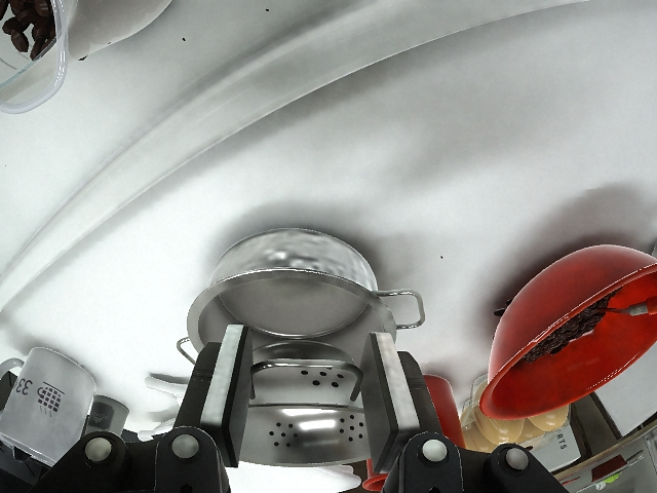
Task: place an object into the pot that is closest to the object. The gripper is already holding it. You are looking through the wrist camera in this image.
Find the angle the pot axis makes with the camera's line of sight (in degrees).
56
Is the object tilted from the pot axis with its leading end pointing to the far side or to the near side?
near side
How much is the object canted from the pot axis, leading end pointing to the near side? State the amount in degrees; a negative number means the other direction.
2
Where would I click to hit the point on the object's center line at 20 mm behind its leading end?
(299, 405)
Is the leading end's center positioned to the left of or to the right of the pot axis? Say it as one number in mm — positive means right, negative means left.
4
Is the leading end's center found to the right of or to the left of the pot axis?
right
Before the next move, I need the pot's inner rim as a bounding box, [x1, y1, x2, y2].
[196, 279, 385, 388]
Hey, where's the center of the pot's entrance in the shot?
(290, 346)
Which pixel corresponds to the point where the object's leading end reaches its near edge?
(300, 339)
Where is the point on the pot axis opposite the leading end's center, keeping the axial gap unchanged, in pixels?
(290, 352)
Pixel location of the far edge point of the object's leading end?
(297, 392)
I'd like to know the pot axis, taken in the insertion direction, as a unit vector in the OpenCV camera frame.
[-0.03, -0.63, 0.77]
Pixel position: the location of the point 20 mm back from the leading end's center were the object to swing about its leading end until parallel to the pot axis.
(298, 405)
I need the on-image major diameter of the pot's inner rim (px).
190
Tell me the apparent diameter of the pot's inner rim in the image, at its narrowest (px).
109
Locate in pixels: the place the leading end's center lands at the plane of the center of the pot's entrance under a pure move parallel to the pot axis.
(299, 363)
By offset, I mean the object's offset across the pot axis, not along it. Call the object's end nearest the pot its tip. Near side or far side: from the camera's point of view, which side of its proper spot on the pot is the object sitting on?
Far side
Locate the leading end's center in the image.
(298, 369)
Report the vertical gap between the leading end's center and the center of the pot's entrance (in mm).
4
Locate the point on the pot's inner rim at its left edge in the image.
(197, 339)
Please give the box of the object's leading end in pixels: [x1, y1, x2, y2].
[243, 339, 354, 392]
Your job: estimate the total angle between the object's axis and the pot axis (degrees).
2
